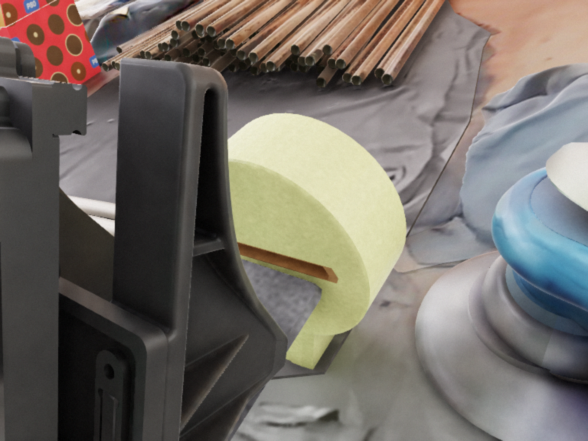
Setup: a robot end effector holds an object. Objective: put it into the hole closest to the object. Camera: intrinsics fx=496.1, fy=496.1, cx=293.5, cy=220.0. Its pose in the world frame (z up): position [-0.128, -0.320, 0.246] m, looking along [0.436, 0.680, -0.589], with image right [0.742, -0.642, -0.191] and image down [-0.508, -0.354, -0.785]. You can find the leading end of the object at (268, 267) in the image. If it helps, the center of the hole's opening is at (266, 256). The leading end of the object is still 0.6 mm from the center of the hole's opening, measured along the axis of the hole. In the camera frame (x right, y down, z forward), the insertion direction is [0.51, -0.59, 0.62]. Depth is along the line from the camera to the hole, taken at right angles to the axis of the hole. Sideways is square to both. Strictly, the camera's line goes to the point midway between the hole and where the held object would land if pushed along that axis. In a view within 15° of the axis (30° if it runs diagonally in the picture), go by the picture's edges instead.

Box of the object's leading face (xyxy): [220, 250, 322, 285]
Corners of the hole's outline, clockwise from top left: (210, 234), (327, 268), (330, 280), (214, 246)
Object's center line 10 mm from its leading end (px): (256, 284)
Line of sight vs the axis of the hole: 56.8 degrees
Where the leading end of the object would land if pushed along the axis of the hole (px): (269, 266)
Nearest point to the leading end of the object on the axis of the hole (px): (265, 257)
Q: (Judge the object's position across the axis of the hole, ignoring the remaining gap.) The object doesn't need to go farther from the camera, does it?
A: No, it doesn't.
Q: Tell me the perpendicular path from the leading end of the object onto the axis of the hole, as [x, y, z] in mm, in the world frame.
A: [0.0, -0.1, 6.2]
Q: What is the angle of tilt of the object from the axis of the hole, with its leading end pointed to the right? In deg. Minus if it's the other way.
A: -2.8
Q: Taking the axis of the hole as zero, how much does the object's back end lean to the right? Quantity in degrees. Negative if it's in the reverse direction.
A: 2.8
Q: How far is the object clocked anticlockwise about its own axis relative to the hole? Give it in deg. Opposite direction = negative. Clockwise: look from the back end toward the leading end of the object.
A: -1.3
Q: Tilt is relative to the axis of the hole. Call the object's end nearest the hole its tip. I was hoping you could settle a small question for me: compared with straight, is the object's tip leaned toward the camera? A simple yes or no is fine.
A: Yes
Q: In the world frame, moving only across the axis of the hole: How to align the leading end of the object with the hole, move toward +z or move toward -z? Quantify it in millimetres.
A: +z, 6.2 mm
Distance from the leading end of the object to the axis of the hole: 6.2 mm
